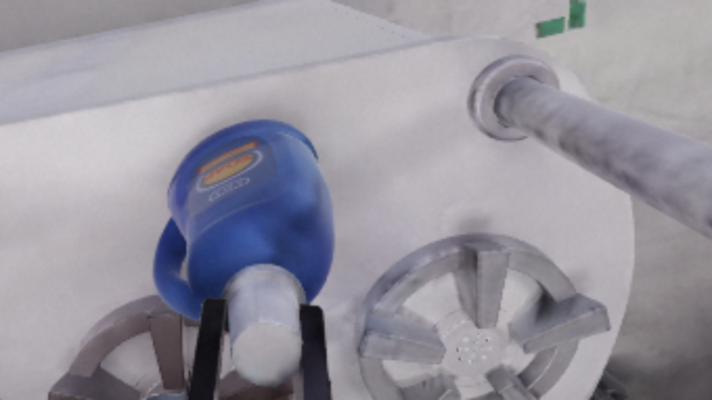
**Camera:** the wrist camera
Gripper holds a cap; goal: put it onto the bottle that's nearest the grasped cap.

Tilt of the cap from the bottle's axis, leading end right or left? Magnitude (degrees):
Right, 1°
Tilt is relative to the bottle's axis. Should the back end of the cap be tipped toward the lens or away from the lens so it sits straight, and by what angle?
Away from the lens, 6°
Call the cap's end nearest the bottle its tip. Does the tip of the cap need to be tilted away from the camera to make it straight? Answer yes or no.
no
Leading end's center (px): [263, 302]
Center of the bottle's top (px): [262, 295]
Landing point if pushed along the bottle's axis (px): [262, 296]
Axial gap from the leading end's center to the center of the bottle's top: 2.8 mm
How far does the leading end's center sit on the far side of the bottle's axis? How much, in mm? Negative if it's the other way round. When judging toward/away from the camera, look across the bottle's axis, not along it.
0.3
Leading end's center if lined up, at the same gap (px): [263, 301]
